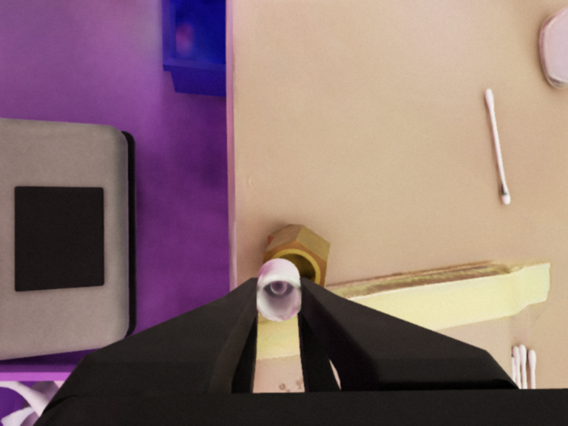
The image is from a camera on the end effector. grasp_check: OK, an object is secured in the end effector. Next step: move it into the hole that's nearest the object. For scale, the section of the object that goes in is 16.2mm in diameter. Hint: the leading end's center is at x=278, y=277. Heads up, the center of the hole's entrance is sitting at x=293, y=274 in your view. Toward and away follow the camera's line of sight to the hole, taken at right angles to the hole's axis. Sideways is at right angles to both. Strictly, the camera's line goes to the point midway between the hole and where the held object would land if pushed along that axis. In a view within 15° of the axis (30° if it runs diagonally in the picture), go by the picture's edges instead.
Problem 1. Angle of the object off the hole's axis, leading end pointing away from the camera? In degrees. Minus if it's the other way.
7
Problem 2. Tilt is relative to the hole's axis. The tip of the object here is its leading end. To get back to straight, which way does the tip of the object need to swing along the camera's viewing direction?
Toward the camera
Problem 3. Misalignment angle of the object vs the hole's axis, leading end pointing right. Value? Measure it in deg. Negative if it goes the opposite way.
-11
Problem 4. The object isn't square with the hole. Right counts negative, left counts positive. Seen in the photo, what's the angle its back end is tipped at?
-11°
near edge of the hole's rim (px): x=302, y=255
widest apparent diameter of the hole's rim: 45 px
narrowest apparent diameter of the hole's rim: 40 px
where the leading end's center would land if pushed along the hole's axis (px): x=281, y=272
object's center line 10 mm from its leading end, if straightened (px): x=272, y=290
